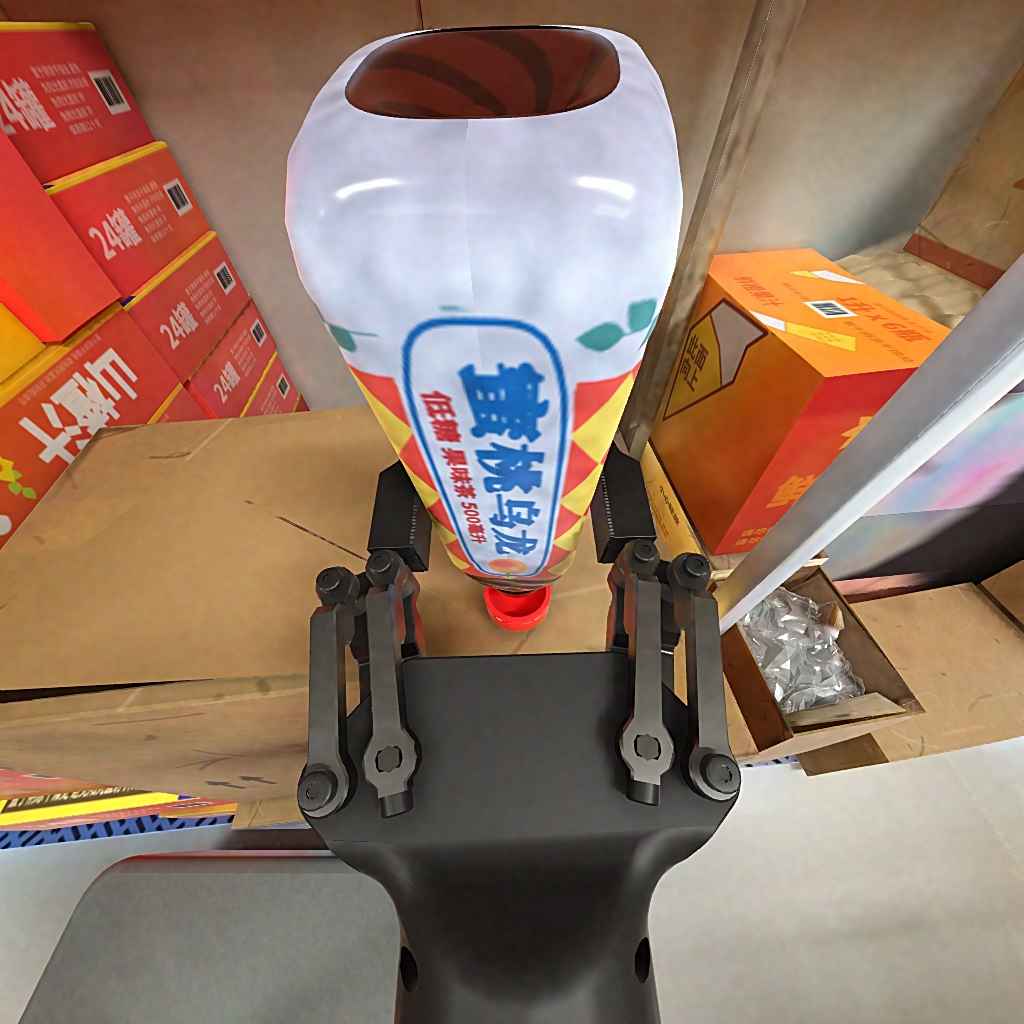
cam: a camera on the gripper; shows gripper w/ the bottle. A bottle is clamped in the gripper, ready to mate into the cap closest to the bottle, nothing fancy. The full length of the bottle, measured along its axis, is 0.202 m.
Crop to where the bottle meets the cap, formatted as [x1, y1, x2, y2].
[330, 340, 670, 680]
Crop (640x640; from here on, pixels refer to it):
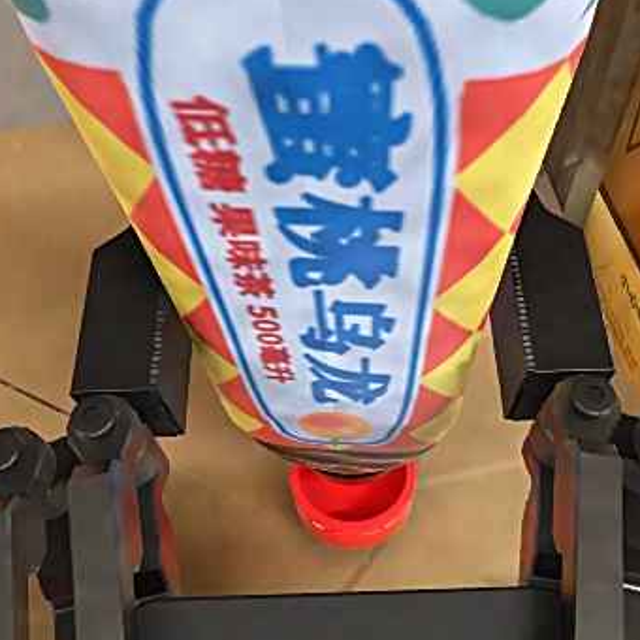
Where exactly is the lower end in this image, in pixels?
(352,432)
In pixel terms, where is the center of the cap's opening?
(352,470)
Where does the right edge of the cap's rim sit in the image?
(407,468)
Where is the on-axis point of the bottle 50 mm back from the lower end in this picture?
(347,365)
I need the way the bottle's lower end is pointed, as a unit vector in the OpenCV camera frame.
[0.03, 0.47, 0.88]
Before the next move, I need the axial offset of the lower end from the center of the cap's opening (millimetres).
8.5 mm
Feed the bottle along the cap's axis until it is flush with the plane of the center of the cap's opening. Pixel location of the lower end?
(352,446)
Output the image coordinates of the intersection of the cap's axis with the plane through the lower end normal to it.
(352,457)
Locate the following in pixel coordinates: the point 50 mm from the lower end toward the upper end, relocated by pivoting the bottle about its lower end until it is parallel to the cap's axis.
(348,335)
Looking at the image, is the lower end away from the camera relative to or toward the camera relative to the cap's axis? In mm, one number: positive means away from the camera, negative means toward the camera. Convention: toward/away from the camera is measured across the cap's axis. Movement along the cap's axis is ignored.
8.6
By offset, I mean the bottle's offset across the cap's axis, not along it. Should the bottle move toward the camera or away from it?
toward
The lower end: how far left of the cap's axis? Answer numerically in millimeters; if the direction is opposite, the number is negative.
-0.3
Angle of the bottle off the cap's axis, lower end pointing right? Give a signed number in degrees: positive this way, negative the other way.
1
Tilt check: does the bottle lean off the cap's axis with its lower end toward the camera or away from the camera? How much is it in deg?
away, 10°
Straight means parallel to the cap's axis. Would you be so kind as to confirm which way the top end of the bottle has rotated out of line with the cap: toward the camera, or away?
Toward
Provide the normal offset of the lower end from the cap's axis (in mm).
8.7 mm
